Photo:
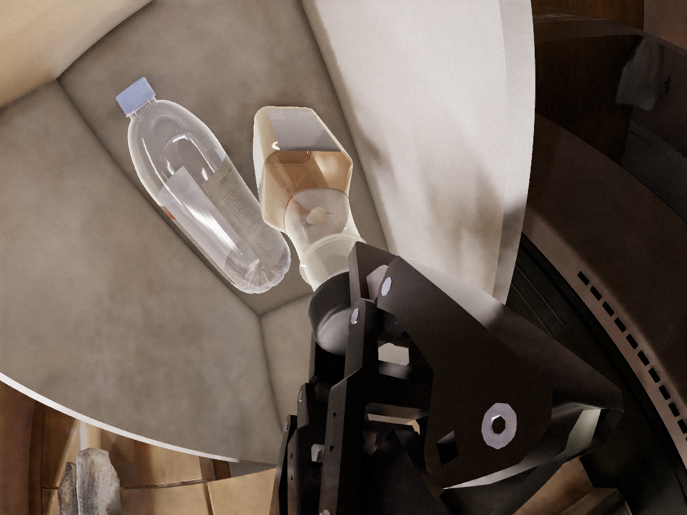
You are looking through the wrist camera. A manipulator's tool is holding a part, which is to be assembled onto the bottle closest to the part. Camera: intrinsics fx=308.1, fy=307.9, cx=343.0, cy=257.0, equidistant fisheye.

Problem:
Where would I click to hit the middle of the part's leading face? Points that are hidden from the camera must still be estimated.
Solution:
[352, 303]

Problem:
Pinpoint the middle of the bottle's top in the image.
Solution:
[347, 289]

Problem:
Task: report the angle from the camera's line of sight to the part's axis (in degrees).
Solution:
49 degrees

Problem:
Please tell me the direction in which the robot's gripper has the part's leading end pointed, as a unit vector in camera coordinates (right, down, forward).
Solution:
[-0.20, -0.62, 0.76]

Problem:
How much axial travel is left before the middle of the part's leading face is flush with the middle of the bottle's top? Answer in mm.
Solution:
14.1 mm

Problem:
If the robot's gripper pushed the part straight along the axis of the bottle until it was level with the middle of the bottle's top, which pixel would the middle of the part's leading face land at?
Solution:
[342, 280]

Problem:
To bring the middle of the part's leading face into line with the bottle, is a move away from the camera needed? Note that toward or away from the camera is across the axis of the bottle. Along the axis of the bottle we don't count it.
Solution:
yes

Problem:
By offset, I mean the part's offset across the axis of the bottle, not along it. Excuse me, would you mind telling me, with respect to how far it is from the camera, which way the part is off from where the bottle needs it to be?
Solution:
Too near the camera

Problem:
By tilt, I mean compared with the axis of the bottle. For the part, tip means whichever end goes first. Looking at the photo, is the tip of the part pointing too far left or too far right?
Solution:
It's pointing too far right.

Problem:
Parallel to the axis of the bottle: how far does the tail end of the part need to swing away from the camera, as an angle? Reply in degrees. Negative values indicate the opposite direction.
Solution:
6

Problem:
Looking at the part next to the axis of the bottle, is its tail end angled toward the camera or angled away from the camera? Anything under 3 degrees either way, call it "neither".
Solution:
toward
